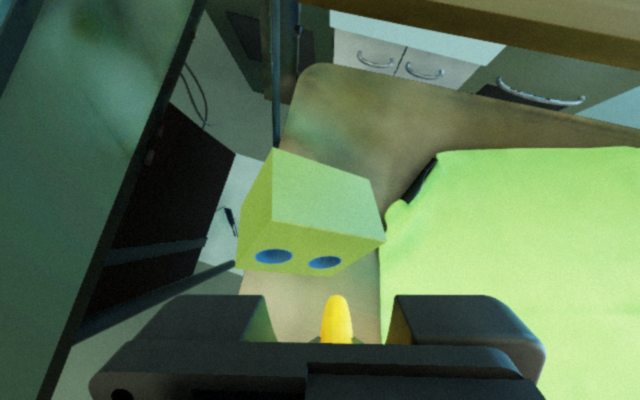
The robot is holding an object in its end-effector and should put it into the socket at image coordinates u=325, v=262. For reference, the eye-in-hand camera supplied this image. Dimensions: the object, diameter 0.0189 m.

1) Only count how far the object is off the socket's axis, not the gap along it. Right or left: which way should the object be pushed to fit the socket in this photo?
It should be pushed to the left.
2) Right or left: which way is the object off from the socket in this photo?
It's off to the right.
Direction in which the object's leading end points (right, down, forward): [0.04, -0.93, 0.36]
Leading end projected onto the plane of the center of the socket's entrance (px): (333, 267)
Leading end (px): (336, 295)
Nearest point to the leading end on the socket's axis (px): (328, 291)
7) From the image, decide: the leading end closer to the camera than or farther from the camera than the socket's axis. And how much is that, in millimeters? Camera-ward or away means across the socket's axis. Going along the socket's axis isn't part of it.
11 mm farther
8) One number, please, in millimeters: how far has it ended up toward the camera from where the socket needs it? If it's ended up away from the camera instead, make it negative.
-11 mm
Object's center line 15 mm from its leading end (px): (336, 322)
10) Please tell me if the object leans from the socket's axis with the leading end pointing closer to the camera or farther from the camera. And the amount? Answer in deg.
14° closer
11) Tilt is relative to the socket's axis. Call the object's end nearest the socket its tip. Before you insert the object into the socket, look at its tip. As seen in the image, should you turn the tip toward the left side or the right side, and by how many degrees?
The left side, 9 degrees
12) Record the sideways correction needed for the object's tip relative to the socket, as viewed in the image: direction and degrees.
Left, 9°
